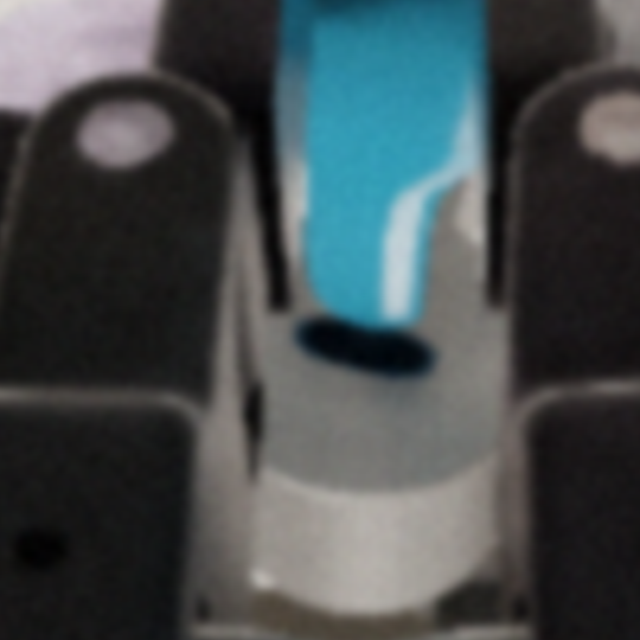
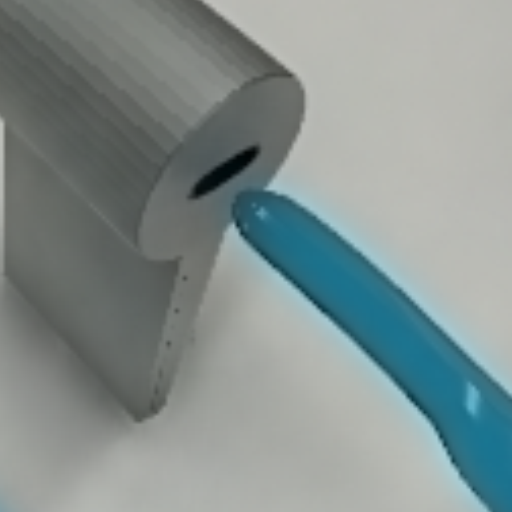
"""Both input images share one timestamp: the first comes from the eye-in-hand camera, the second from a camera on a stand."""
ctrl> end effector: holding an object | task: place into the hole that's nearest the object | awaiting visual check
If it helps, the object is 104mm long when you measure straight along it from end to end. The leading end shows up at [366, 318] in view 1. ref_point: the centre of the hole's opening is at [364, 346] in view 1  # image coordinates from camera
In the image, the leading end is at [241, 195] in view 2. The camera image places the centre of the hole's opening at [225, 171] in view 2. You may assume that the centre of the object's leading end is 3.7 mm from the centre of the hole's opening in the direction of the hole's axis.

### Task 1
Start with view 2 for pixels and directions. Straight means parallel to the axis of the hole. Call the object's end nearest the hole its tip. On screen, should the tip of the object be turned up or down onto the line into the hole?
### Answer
up
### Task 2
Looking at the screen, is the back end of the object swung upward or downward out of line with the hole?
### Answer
upward
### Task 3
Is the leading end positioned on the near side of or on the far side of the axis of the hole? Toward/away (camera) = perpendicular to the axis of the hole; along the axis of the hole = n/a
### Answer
Far side
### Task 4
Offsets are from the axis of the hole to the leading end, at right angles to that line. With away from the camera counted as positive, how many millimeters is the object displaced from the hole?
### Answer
1.6 mm
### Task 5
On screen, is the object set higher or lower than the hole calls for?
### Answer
lower
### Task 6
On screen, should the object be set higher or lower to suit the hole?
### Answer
higher
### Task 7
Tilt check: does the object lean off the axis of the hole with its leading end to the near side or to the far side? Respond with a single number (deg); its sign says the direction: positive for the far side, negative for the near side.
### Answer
+7
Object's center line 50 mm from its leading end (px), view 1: [373, 154]
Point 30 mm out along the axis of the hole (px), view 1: [363, 227]
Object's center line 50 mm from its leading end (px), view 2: [485, 422]
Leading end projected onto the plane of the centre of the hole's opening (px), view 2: [224, 179]
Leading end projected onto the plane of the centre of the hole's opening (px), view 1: [367, 331]
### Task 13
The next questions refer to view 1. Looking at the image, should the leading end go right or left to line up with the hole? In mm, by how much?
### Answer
Left, 0.3 mm
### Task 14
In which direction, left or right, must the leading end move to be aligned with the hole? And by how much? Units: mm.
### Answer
Left, 0.3 mm
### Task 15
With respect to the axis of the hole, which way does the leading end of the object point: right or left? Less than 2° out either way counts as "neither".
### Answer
neither
